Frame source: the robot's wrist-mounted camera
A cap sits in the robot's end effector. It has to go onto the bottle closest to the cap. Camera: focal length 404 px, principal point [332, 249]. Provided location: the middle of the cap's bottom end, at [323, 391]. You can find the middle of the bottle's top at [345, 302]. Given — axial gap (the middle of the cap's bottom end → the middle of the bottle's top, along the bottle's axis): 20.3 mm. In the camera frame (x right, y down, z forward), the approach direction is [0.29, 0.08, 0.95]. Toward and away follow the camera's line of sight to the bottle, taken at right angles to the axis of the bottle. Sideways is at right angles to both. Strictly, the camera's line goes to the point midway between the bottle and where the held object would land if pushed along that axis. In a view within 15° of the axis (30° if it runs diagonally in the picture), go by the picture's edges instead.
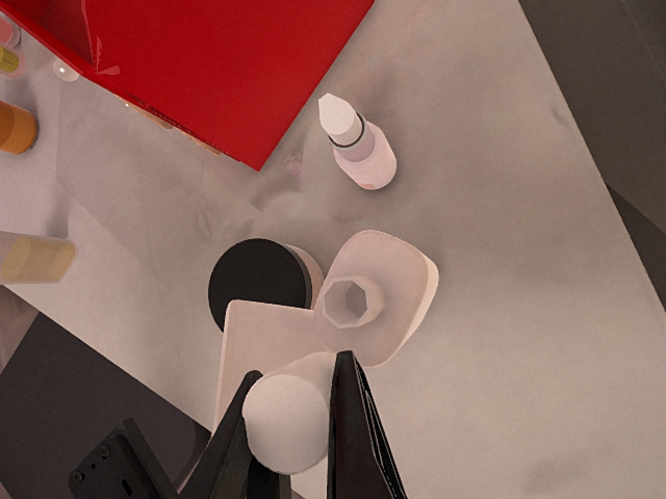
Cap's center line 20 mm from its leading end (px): [305, 406]
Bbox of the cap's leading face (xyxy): [287, 351, 362, 432]
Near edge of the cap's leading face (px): [358, 375]
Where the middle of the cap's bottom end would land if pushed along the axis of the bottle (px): [340, 377]
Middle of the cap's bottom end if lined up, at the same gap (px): [329, 305]
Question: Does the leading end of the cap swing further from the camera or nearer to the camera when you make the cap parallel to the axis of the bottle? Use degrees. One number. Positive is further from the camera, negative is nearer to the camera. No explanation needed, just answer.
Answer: -4
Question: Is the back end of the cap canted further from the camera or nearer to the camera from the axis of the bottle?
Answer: Nearer
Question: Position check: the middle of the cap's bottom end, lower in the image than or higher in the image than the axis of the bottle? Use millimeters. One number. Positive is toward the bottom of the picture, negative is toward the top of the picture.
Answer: +24.4
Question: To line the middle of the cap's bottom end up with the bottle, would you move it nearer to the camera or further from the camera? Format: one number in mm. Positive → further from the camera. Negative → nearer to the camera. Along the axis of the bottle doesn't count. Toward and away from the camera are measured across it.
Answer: -14.9
